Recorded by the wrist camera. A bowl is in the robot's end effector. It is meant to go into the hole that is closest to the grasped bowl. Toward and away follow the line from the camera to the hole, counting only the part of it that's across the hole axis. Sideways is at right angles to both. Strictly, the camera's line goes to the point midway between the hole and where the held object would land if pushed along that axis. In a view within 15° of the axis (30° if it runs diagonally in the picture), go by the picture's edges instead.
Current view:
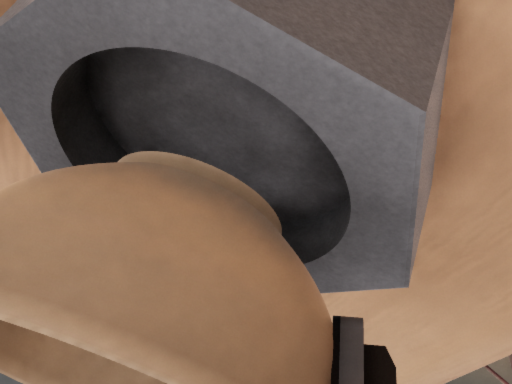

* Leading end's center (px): x=196, y=206
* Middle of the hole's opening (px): x=195, y=177
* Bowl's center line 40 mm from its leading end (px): x=134, y=345
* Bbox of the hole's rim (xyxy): [51, 47, 350, 267]
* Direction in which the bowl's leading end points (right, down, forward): [0.32, -0.82, 0.48]
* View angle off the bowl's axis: 65 degrees
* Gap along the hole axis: 2.6 mm
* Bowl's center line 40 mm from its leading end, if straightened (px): x=129, y=339
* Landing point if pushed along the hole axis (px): x=200, y=199

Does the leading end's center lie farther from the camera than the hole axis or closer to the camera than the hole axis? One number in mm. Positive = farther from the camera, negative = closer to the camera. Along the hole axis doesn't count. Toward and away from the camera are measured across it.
+8.9

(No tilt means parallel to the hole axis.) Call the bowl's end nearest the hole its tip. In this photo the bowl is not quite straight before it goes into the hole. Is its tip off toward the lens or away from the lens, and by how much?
Toward the lens, 5°

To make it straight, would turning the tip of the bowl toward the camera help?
No
